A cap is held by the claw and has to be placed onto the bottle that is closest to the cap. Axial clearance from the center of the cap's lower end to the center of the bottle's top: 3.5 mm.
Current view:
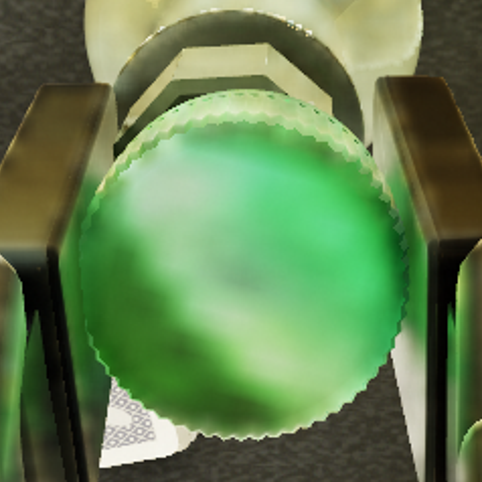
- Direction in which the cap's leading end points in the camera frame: [-0.02, -0.15, 0.99]
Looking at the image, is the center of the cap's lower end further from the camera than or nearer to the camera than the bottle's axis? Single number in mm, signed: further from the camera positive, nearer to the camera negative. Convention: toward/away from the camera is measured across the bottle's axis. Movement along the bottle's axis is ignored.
3.4
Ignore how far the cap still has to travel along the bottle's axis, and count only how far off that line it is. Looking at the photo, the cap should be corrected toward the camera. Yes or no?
Yes
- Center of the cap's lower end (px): [246, 236]
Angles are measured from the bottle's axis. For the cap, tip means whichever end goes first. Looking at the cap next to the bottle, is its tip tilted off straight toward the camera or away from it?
Its tip is tilted off away from the camera.
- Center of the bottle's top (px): [226, 183]
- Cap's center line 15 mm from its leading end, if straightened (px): [238, 309]
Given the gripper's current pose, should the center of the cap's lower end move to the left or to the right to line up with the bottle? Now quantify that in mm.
Left, 2.4 mm
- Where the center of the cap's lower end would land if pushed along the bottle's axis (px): [248, 222]
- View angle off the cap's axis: 13°
